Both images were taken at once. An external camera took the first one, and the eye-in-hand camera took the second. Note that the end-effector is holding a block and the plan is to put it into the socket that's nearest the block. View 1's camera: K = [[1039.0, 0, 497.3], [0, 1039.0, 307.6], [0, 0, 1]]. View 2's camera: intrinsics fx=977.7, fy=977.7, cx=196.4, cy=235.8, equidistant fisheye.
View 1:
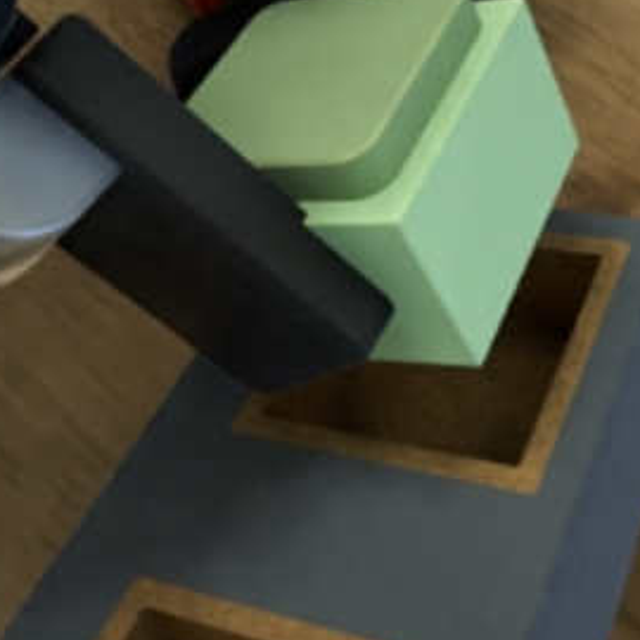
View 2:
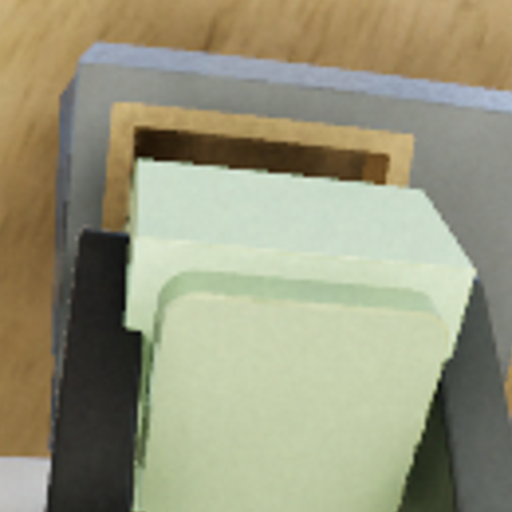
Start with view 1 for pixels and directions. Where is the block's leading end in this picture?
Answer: (407, 245)

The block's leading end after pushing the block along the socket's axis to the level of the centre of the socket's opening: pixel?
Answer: (436, 334)

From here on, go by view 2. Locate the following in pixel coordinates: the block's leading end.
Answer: (260, 302)

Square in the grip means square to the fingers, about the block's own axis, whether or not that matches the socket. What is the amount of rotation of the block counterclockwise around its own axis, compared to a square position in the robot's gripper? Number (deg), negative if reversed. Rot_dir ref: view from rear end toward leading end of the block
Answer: 1

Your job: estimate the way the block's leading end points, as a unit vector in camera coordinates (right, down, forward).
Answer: [-0.06, -0.43, 0.90]

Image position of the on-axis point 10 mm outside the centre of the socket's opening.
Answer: (254, 288)

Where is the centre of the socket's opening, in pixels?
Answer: (248, 263)

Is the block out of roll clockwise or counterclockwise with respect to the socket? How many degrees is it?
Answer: clockwise, 1°

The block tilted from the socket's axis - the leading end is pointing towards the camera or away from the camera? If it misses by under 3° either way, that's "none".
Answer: towards

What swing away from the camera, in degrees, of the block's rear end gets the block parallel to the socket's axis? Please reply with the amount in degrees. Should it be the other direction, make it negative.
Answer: -10

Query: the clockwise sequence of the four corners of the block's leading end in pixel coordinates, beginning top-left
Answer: (135, 158), (423, 189), (364, 422), (108, 404)

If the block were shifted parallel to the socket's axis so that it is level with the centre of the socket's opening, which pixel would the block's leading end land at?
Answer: (250, 263)

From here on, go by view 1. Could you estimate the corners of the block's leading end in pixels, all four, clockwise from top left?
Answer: (351, 153), (580, 142), (481, 368), (229, 350)

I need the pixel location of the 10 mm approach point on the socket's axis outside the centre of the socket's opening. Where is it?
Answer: (418, 274)

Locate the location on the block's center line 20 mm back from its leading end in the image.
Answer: (323, 102)

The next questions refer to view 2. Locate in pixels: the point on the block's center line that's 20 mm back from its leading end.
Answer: (283, 404)

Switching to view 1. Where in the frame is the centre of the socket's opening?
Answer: (437, 332)

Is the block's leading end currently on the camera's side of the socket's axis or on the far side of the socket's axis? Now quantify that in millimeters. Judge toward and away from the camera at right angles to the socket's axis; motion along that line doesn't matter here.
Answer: camera's side, 0.2 mm
